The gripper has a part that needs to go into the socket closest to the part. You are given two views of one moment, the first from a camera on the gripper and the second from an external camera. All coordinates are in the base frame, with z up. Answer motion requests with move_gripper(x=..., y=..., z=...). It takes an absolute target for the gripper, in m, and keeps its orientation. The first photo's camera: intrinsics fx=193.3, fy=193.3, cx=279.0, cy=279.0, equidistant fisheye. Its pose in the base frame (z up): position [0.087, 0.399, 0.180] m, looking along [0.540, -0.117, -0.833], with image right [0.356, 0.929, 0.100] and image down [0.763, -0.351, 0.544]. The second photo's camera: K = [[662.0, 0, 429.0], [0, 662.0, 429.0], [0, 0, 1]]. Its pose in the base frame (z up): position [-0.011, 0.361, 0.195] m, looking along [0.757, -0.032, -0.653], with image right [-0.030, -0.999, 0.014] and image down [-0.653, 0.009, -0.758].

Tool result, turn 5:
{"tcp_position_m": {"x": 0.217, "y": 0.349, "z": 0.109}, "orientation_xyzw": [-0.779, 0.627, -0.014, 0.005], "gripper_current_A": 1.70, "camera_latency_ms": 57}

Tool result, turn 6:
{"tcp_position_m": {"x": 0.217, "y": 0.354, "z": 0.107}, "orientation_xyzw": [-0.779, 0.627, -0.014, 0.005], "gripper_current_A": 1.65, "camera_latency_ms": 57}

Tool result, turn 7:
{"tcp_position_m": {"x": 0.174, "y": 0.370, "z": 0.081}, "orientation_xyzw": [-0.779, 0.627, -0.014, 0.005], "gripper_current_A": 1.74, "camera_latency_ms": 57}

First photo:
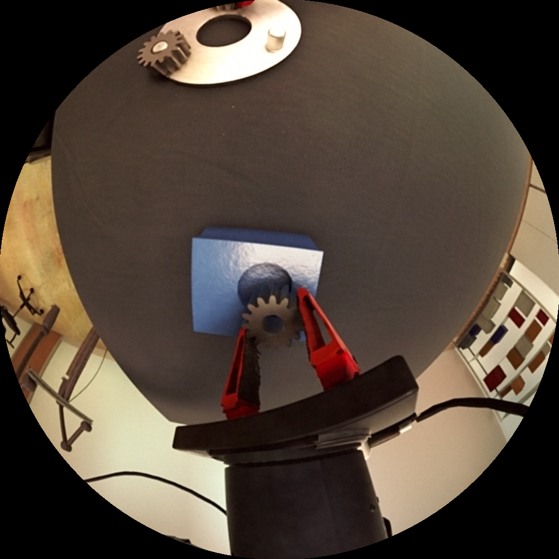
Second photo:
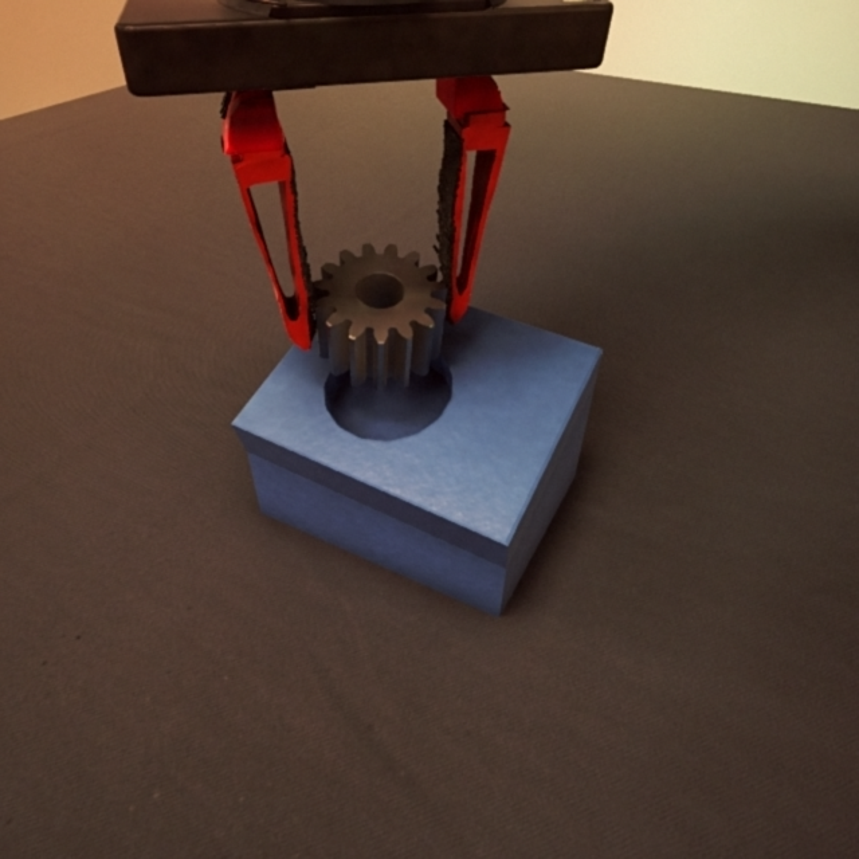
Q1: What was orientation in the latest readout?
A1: [-0.779, 0.627, -0.014, 0.005]

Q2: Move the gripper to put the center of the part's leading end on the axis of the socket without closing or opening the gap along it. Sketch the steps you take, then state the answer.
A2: Now at {"x": 0.174, "y": 0.370, "z": 0.081}
Move by {"x": -0.014, "y": -0.002, "z": -0.004}
x: 0.174 - 0.014 = 0.160
y: 0.370 - 0.002 = 0.368
z: 0.081 - 0.004 = 0.077
Answer: move_gripper(x=0.160, y=0.368, z=0.077)

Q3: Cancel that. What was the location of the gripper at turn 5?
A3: {"x": 0.217, "y": 0.349, "z": 0.109}
